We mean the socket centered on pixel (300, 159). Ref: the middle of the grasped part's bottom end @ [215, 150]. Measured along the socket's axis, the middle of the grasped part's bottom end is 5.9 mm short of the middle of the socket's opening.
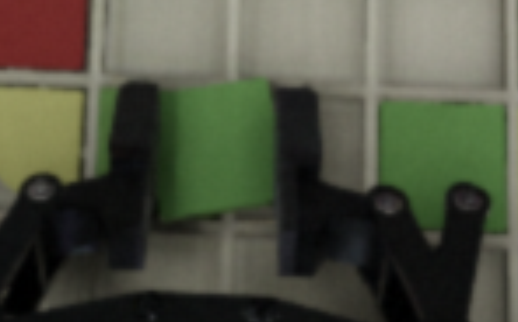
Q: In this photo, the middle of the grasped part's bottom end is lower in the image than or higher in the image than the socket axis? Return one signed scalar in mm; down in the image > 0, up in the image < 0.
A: -2.1
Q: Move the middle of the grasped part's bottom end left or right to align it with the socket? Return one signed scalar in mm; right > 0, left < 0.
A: 17.6
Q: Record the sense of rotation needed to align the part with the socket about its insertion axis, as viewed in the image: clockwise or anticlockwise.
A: clockwise
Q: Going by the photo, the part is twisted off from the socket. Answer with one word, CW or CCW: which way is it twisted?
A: CCW
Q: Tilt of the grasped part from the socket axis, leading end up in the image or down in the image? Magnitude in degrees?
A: Can't tell exactly from this view: probably between 11 degrees down and 56 degrees down. A closer look or another angle would help.
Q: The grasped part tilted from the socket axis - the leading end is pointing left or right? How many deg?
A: Can't tell exactly from this view: somewhere between 32 degrees left and 13 degrees right. I'd look again from closer, or from another side.
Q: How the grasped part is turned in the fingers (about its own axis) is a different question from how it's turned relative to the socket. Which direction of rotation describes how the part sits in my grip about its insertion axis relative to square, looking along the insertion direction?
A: Counterclockwise
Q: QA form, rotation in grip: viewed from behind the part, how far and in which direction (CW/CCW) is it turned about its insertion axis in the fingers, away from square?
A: 11° CCW
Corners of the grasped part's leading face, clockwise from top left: [145, 100], [266, 82], [290, 203], [161, 223]
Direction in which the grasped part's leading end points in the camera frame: [0.05, 0.44, 0.90]
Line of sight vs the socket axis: 5 degrees
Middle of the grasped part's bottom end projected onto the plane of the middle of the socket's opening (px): [215, 149]
